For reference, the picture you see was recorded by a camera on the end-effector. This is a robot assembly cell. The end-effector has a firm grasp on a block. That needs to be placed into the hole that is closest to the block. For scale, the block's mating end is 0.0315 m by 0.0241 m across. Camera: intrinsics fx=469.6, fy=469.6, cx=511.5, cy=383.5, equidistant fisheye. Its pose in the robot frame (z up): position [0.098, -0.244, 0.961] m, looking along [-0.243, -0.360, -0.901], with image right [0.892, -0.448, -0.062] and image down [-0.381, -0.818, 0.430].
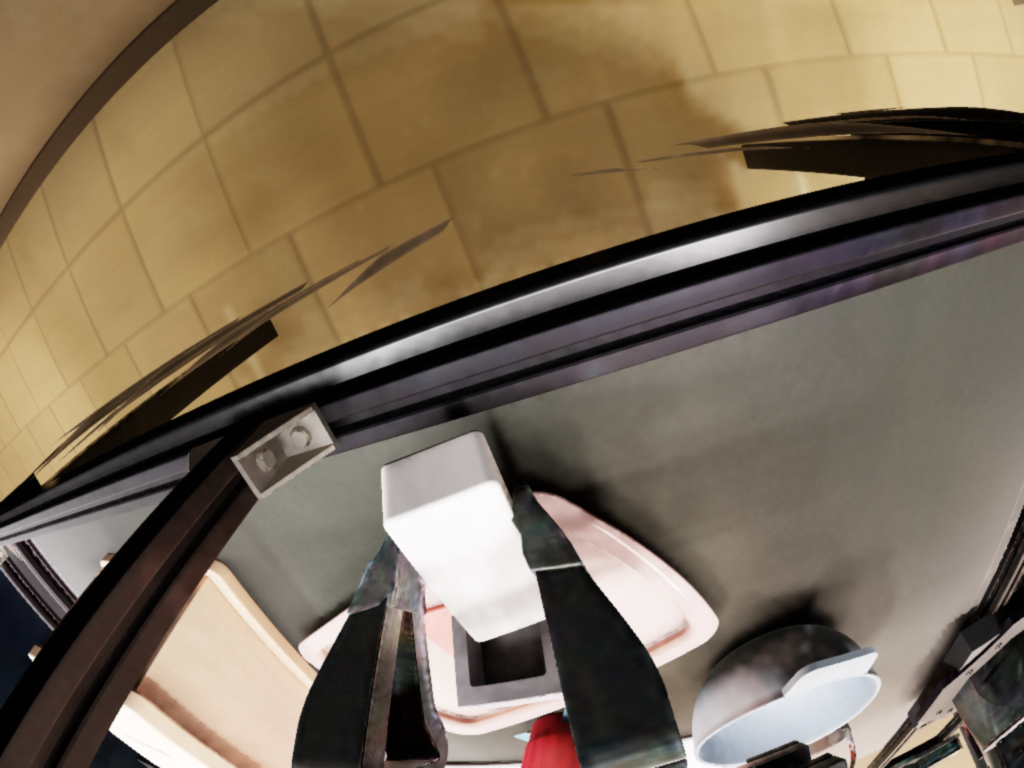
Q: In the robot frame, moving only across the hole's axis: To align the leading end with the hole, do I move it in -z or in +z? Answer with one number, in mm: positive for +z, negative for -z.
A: 14
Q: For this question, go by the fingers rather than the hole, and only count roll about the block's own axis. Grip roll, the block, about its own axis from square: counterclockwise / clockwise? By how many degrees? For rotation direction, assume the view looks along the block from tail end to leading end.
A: counterclockwise, 10°
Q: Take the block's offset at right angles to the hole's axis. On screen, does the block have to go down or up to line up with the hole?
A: Down
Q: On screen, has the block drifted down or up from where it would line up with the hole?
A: Up
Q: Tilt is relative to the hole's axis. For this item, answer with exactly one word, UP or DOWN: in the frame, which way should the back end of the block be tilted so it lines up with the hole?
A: DOWN
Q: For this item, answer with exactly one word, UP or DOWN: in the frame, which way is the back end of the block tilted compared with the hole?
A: UP
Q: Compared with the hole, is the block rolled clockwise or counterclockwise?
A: counterclockwise
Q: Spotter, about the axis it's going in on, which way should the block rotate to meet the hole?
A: Clockwise
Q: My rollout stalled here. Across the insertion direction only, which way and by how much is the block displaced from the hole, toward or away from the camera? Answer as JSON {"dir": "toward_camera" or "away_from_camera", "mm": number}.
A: {"dir": "toward_camera", "mm": 1}
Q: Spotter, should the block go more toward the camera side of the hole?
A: No
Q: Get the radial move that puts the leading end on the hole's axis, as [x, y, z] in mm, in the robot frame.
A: [-9.1, -6.5, 14.0]
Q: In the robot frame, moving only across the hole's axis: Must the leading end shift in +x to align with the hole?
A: no
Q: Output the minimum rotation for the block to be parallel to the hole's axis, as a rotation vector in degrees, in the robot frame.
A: [13, -5, 13]
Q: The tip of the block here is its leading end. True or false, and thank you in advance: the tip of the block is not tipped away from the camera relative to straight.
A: False
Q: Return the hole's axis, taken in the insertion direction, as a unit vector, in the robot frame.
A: [0.05, -0.92, -0.39]
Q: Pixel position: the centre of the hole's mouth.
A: (503, 650)
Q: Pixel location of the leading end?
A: (510, 604)
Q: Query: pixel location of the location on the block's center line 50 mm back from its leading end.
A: (462, 524)
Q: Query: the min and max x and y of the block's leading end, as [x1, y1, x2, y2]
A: [465, 564, 559, 644]
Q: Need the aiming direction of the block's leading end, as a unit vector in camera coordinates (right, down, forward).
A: [0.28, 0.79, 0.54]
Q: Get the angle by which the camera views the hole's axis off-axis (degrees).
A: 31°
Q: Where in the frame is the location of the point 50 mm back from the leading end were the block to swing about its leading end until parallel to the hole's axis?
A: (425, 567)
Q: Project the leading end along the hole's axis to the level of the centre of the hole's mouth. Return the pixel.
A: (519, 607)
